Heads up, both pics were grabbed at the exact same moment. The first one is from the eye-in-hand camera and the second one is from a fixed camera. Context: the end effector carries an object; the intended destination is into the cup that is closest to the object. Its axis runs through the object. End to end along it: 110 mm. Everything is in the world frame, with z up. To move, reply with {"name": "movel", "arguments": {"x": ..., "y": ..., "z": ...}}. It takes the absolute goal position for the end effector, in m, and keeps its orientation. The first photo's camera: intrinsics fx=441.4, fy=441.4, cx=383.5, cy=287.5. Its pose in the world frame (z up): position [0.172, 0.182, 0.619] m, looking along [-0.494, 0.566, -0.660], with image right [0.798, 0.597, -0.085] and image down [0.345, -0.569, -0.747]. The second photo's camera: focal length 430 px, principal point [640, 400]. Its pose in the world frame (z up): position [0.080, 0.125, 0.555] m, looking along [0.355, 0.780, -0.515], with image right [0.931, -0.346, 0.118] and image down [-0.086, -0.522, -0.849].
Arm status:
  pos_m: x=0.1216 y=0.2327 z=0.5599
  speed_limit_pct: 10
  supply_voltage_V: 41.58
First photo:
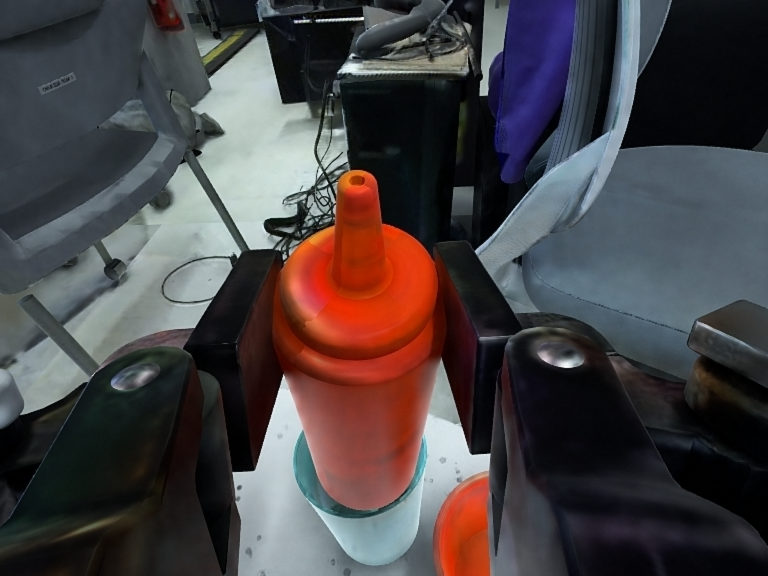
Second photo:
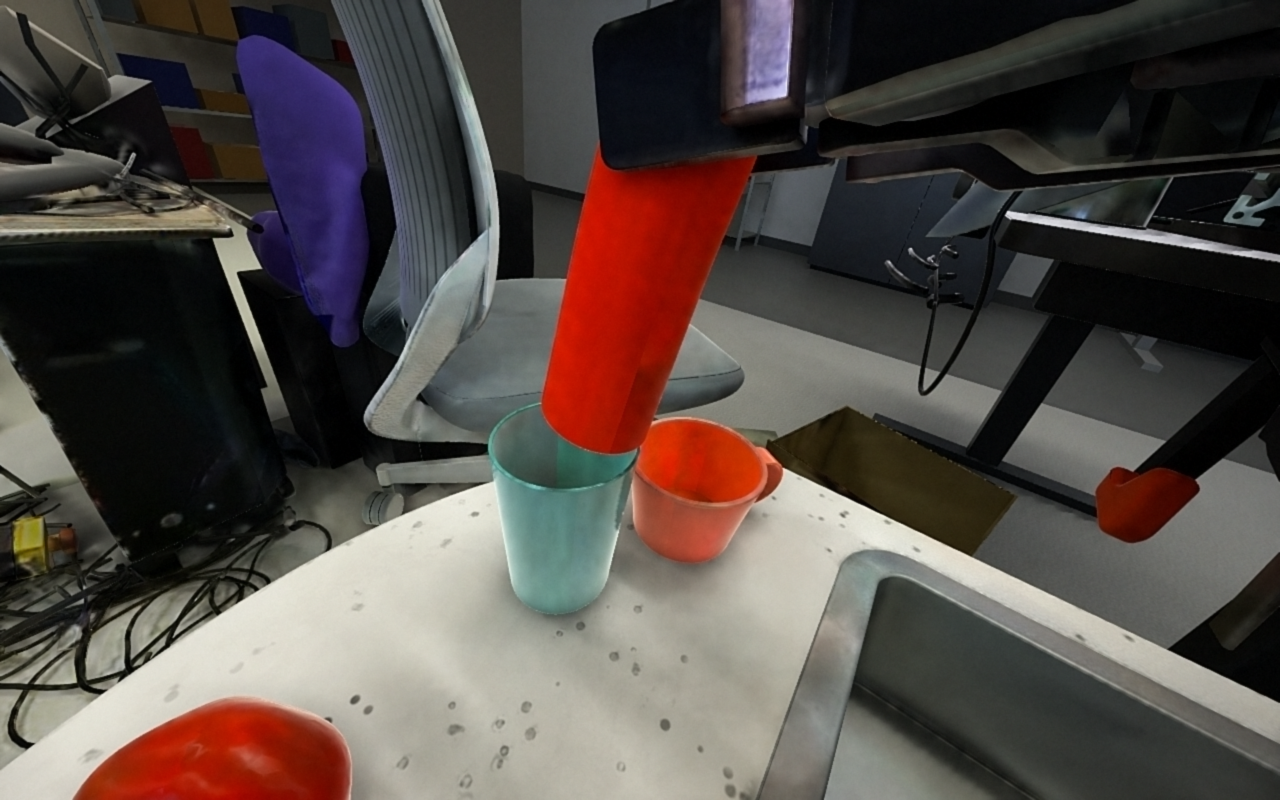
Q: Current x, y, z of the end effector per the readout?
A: x=0.1216 y=0.2327 z=0.5599
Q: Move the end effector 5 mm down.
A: {"name": "movel", "arguments": {"x": 0.1216, "y": 0.2327, "z": 0.5549}}
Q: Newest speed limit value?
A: 10%
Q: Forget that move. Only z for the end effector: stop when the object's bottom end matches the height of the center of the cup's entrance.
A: {"name": "movel", "arguments": {"x": 0.1216, "y": 0.2327, "z": 0.5500}}
